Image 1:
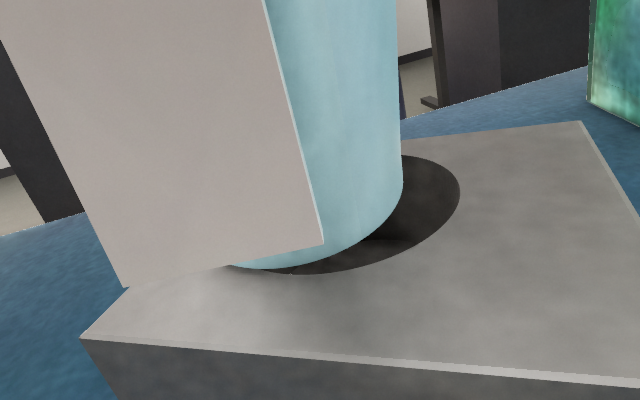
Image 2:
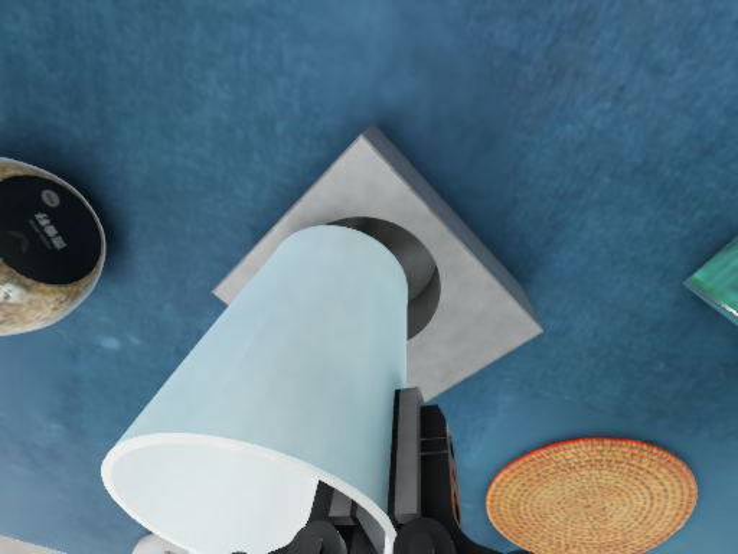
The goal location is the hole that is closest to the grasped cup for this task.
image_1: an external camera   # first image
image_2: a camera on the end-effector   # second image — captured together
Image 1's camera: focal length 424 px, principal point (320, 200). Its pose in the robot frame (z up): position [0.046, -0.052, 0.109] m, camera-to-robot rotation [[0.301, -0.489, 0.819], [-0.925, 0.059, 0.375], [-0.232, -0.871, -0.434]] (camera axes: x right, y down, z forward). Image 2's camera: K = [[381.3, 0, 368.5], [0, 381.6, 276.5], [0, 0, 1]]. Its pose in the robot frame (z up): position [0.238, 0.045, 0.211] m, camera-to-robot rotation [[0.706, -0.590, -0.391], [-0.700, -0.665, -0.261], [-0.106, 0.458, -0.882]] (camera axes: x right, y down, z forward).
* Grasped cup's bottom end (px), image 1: (296, 192)
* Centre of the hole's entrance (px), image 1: (339, 201)
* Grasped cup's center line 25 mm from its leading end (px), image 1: (274, 120)
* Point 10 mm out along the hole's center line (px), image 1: (332, 173)
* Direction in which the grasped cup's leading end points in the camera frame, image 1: [0.21, 0.80, 0.57]
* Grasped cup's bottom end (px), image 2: (337, 287)
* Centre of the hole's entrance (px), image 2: (364, 289)
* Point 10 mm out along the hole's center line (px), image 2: (361, 299)
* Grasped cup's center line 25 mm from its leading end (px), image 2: (324, 323)
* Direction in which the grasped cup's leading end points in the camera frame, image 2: [0.16, -0.58, 0.80]
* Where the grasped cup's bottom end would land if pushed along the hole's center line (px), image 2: (340, 280)
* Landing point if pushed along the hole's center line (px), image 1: (301, 212)

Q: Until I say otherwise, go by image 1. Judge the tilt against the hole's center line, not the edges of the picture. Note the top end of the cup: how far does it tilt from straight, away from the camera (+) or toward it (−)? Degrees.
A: -9°

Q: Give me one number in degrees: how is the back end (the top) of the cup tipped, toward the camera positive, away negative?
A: +9°

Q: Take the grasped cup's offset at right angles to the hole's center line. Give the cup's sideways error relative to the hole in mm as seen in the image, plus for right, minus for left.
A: -12.5 mm
